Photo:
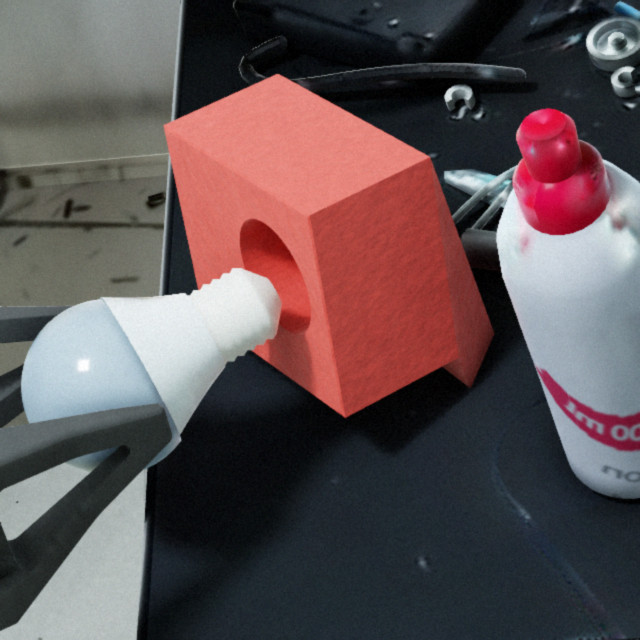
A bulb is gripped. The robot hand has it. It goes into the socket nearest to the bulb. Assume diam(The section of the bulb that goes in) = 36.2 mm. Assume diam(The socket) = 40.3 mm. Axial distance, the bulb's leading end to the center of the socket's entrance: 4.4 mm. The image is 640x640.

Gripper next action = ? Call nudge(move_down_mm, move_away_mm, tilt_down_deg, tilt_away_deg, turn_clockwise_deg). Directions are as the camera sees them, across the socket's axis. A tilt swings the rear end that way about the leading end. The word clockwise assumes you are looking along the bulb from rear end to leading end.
nudge(-4.1, 4.4, -3, -16, 0)
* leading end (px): [274, 291]
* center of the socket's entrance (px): [274, 276]
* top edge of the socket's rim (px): [246, 220]
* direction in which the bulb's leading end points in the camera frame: [0.86, -0.49, 0.14]
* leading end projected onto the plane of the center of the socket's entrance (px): [285, 286]
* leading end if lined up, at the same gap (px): [263, 282]
